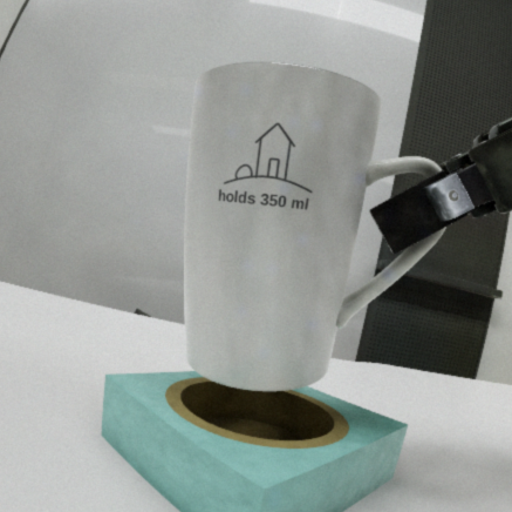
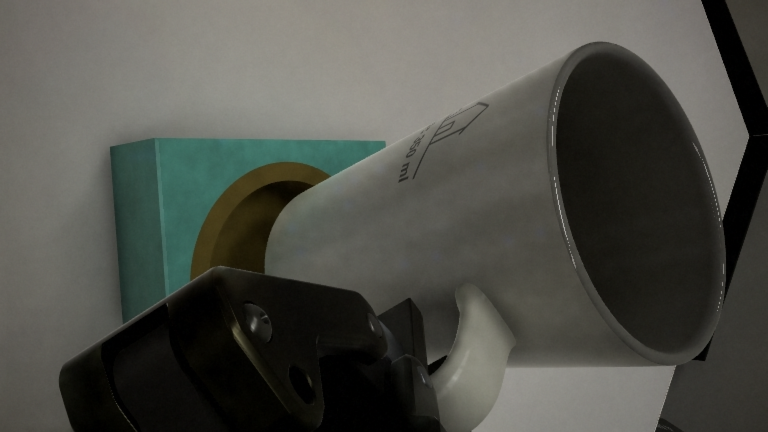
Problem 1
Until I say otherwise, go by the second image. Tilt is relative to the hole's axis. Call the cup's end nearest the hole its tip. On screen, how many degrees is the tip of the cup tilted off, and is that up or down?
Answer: 11°, down
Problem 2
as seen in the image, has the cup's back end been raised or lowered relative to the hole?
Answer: it's been raised.
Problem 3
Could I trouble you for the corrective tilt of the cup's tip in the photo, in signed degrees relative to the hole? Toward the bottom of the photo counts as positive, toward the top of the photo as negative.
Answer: -11°
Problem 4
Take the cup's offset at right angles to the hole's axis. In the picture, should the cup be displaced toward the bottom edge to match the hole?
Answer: Yes
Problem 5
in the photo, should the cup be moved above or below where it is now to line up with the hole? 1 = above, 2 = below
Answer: 2
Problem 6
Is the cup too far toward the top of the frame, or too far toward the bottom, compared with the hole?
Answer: Too far toward the top
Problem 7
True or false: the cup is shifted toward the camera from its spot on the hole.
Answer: False
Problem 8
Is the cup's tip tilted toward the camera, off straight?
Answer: No.
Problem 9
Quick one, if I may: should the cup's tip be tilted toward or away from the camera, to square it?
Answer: Toward
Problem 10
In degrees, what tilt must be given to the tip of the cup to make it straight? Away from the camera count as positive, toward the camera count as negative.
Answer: -4°
